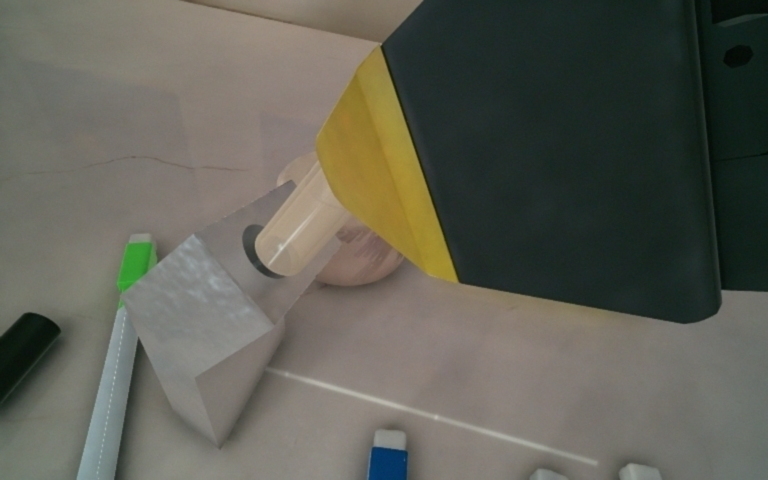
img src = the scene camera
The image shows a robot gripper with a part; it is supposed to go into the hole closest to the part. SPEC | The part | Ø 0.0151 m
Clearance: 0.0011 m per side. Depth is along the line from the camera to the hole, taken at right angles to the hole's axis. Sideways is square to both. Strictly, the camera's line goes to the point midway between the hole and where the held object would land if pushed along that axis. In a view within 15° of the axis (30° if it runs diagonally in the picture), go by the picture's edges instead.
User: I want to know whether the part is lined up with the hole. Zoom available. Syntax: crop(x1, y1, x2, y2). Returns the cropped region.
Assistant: crop(210, 150, 380, 320)
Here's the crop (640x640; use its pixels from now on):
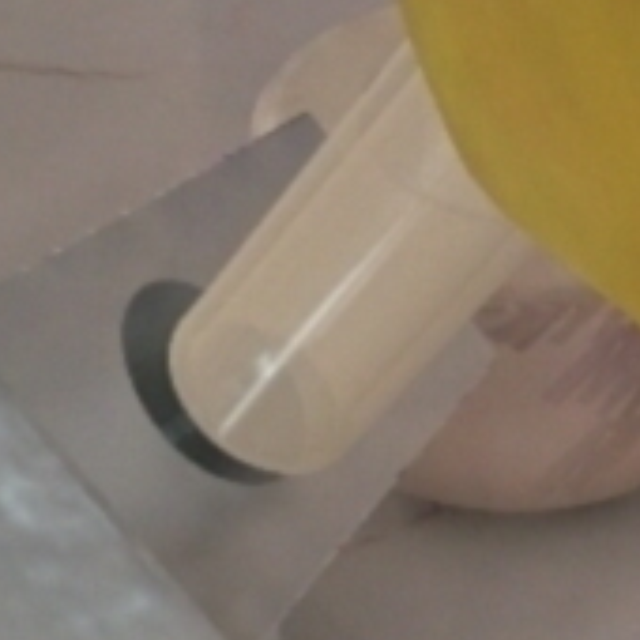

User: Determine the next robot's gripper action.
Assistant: Tilt the part's tail end 10 degrees toward the bottom of the picture and 7 degrees to the far side, pivoting on its leading end. Move the part 2.4 mm toward the top of the picture. Then slide it straight in.
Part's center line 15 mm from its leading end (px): [373, 260]
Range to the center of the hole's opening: 12.2 cm
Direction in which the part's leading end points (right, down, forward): [-0.62, 0.60, 0.50]
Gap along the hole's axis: 2.8 mm
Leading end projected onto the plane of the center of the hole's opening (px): [237, 407]
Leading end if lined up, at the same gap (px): [243, 363]
